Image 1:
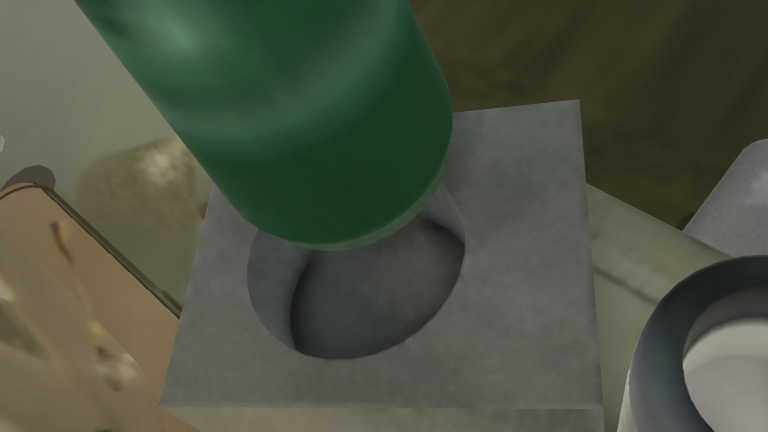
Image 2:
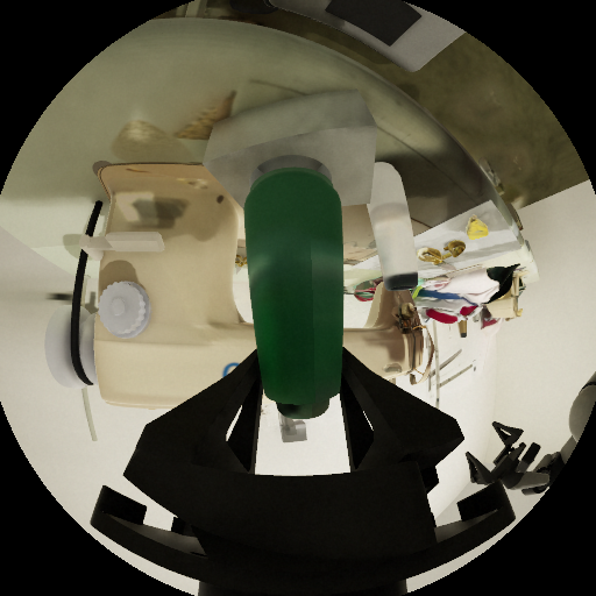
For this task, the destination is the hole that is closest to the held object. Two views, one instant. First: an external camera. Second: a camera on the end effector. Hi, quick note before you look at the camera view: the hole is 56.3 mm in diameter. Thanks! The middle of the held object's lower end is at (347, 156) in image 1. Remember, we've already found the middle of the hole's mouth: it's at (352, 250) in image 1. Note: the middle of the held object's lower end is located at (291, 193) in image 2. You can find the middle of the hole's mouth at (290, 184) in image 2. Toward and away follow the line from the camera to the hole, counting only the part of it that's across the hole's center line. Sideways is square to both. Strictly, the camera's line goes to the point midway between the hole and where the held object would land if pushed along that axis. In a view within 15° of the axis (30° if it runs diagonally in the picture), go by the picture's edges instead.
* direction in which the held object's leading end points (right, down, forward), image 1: [0.28, 0.46, 0.84]
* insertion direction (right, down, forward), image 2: [-0.06, -0.98, 0.17]
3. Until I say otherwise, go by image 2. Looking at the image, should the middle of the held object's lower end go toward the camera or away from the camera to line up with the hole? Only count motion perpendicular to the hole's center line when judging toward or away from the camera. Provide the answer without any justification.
away
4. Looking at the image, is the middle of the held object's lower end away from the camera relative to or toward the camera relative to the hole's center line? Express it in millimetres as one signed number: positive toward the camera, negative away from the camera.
14.7
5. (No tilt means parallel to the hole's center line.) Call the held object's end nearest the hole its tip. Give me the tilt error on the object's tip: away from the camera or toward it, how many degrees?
Toward the camera, 4°
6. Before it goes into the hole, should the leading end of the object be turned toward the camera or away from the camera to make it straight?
away
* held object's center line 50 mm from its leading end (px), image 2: (296, 276)
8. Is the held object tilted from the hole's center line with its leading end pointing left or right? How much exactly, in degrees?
0°
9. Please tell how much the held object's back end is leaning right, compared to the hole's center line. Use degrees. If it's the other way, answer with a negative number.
0
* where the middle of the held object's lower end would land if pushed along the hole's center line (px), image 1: (371, 201)
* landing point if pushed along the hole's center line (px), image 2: (290, 169)
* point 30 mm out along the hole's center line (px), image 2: (292, 220)
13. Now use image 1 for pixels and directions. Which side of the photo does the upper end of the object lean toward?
The left.
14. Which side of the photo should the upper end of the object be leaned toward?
The right.
